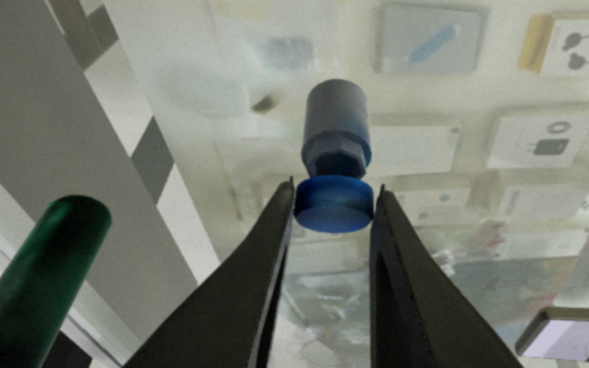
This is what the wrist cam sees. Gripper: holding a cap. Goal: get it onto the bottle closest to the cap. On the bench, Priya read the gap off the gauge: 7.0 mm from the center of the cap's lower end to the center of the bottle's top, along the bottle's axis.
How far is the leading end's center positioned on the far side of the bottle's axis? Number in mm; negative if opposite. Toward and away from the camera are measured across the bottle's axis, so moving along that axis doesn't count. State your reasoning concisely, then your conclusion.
Leading end at (335,192), bottle at (336,171)
Gap along the axis ≈ 7.0 mm
Pushed straight on, it lands at (335,177)
Its miss has a component of 6.4 px farther from the camera
Scale that way ≈ 1.98 px/mm
Offset = 6.4 / 1.98 = 3.2 mm
Final answer: 3.2

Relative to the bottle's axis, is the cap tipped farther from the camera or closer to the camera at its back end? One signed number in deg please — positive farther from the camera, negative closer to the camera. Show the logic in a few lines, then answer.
Leading end at (335,192)
10 mm back along its center line: (333,221)
If it were straight, that would be at (334,216)
The difference has a component of 5.3 px farther from the camera
At about 1.92 px/mm, that's 5.3 / 1.92 = 2.8 mm
Its back end leans asin(2.8 / 10) = 16° that way, so its leading end points closer to the camera
Final answer: 16

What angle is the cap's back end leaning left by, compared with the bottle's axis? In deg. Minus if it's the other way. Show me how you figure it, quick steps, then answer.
Leading end at (335,192)
10 mm back along its center line: (333,221)
If it were straight, that would be at (334,216)
The difference has a component of 1.0 px left
At about 3.13 px/mm, that's 1.0 / 3.13 = 0.3 mm
Its back end leans asin(0.3 / 10) = 2° that way, so its leading end points right
Final answer: 2
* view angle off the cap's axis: 65 degrees
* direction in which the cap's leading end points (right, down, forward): [-0.01, -0.85, 0.53]
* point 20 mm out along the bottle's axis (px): (335,218)
